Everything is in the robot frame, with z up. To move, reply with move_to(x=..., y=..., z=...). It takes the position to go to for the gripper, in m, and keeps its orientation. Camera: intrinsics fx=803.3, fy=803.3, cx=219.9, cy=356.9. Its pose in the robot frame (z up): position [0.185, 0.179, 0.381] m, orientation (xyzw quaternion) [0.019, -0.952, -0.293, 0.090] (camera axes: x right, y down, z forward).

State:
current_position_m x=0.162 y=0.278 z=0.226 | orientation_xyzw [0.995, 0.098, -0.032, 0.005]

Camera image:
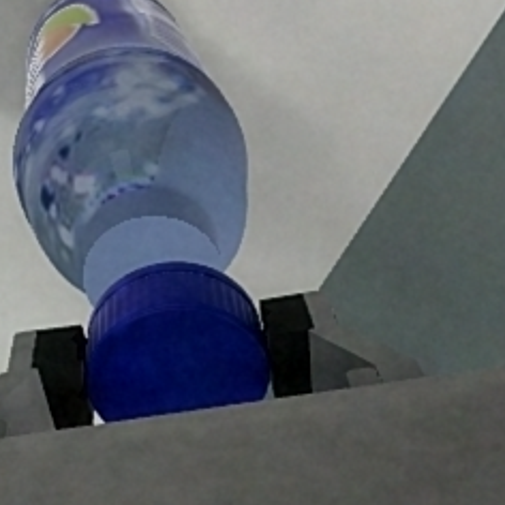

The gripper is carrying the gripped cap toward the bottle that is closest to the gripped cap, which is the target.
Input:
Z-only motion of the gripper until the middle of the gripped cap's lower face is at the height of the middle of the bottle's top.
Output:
move_to(x=0.162, y=0.278, z=0.209)

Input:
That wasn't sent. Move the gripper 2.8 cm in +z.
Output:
move_to(x=0.162, y=0.278, z=0.254)

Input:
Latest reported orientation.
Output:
[0.995, 0.098, -0.032, 0.005]
